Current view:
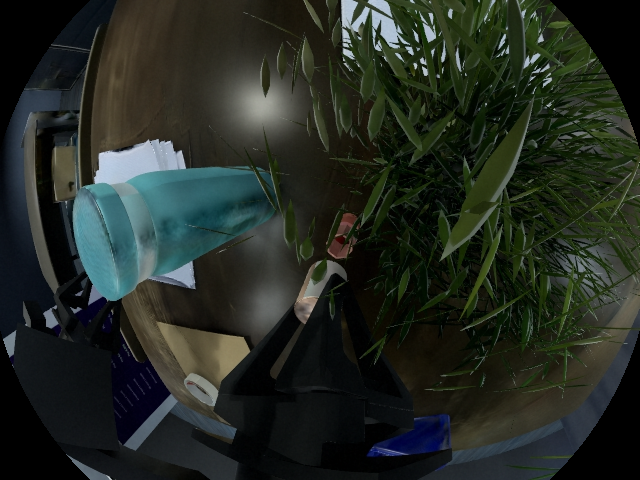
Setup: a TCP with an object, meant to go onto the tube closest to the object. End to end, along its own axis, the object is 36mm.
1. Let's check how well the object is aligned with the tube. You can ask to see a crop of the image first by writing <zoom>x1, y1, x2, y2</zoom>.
<zoom>260, 200, 360, 300</zoom>
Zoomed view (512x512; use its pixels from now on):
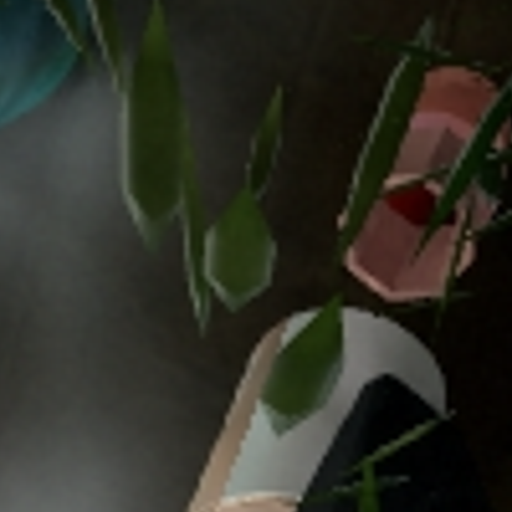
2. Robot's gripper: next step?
Tilt the object's back end 4° to the left and 10° nearer to the camera, pivoting on its leading end. Shift the object 11.6 mm nearer to the camera. Then push it straight on.
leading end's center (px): (346, 388)
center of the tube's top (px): (405, 238)
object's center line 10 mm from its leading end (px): (333, 436)
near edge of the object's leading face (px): (380, 313)
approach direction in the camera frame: [0.21, -0.29, 0.93]
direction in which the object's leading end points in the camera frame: [0.20, -0.47, 0.86]
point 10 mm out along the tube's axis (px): (396, 260)
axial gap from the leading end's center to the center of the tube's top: 29.9 mm
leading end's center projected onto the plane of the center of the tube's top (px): (381, 304)
